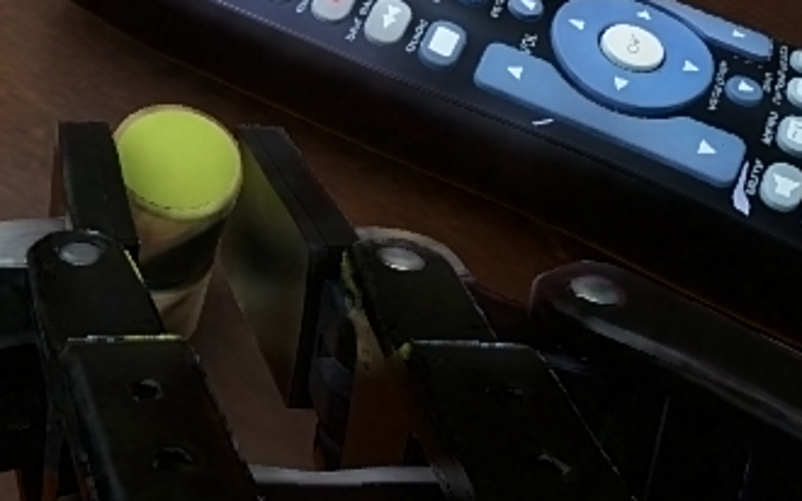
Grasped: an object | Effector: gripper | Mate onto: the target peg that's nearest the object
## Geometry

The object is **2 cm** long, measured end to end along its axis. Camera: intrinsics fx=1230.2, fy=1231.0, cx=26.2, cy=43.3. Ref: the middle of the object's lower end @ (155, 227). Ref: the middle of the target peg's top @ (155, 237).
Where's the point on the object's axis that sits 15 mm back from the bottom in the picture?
(172, 174)

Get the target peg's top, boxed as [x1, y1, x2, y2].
[94, 188, 216, 290]

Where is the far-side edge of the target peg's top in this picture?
(165, 189)

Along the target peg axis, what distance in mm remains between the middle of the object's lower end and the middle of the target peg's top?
1.7 mm

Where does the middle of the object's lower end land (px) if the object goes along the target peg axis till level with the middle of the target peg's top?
(153, 234)

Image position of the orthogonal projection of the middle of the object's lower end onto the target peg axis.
(156, 230)

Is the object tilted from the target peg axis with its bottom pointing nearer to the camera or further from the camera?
further

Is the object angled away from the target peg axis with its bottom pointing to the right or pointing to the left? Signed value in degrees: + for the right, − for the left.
-3

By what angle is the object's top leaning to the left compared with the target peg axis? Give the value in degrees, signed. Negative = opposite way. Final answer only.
-3
